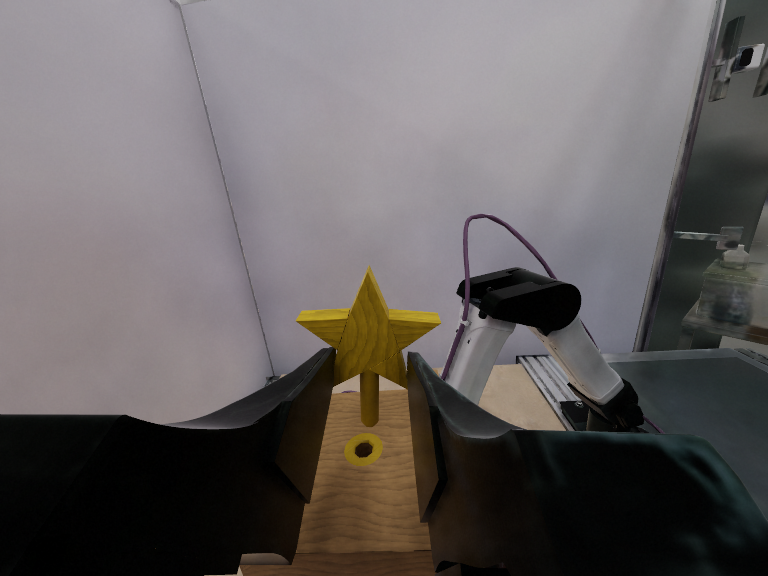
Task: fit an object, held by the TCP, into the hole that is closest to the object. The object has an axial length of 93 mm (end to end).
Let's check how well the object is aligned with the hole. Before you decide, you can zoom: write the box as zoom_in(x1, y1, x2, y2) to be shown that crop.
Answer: zoom_in(270, 330, 430, 490)
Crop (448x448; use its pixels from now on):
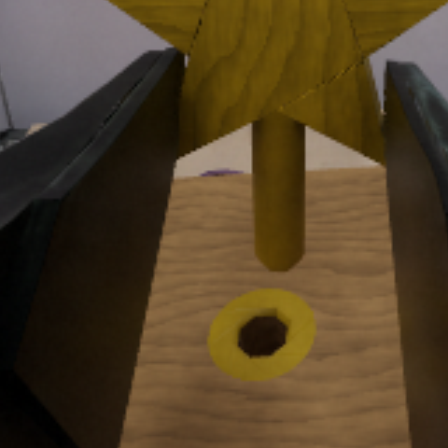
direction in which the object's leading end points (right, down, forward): [-0.01, 0.93, 0.38]
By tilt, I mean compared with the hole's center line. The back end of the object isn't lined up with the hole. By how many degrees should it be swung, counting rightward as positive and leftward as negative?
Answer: -5°
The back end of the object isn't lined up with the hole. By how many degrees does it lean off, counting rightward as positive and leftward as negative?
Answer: +5°
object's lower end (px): [280, 257]
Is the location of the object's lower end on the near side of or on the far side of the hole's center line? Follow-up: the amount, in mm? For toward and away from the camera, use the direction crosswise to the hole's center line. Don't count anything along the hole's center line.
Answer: near side, 7 mm
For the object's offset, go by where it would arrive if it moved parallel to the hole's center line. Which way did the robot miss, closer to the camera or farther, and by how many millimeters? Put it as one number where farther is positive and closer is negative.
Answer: -7 mm
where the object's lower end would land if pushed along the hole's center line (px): [293, 353]
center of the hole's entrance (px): [262, 332]
